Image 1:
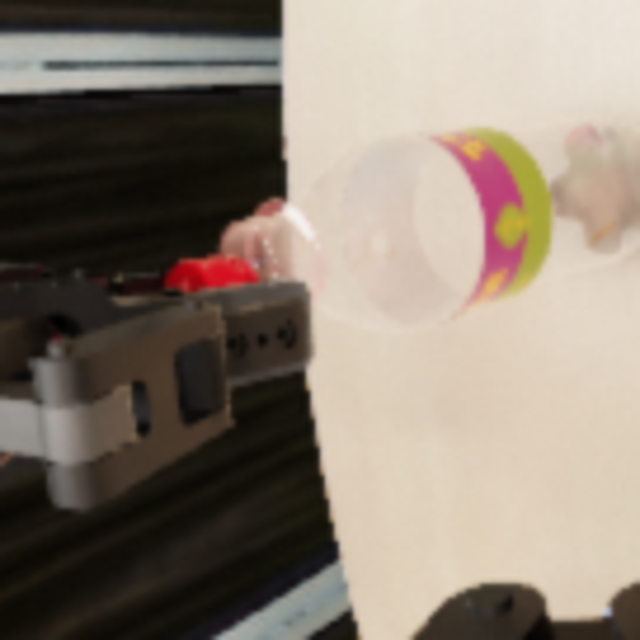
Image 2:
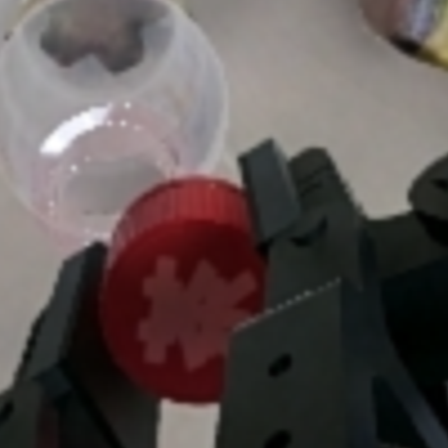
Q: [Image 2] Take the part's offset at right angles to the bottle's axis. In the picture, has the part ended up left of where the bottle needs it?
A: No
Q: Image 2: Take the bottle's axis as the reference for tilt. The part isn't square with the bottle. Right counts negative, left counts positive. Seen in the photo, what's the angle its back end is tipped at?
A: 7°
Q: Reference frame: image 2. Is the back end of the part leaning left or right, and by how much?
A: Left, 7°
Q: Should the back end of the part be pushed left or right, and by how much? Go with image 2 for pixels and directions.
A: Right, 7°
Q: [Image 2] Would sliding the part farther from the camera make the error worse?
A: Yes
